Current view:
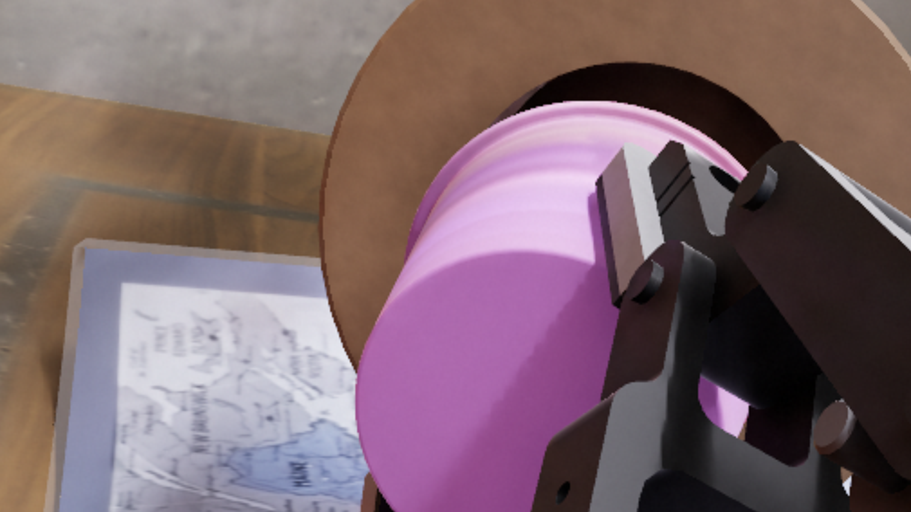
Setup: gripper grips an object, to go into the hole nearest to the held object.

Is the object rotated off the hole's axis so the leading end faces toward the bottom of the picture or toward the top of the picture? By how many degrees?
Up, 6 degrees
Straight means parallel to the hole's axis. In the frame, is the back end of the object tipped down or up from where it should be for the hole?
down
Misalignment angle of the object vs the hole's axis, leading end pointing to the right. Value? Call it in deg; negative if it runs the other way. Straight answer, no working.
1
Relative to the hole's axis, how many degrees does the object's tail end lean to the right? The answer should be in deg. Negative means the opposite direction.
-1
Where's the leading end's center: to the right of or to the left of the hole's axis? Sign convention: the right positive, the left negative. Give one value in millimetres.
-3.0
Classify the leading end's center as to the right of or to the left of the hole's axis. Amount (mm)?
Left, 3.0 mm
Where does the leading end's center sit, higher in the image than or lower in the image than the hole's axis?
Lower
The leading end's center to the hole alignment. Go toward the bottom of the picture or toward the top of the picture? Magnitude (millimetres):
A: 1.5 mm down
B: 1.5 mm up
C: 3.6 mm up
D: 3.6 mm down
C
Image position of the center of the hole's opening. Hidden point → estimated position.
x=627, y=250
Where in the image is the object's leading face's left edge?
x=407, y=284
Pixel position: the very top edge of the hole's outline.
x=631, y=61
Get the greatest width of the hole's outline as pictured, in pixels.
371 px
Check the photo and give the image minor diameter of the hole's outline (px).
359 px
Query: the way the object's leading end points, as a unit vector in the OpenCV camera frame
[0.20, -0.36, 0.91]
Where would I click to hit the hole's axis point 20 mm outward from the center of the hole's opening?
x=614, y=274
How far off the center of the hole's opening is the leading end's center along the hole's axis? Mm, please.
Unclear when looking along the axis: about 12 to 38 mm. A look from the side would settle it.
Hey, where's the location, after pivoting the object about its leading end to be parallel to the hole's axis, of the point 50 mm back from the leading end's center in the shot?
x=547, y=379
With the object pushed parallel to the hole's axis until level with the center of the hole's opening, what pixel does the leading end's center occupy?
x=611, y=268
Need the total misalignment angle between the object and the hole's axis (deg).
6 degrees
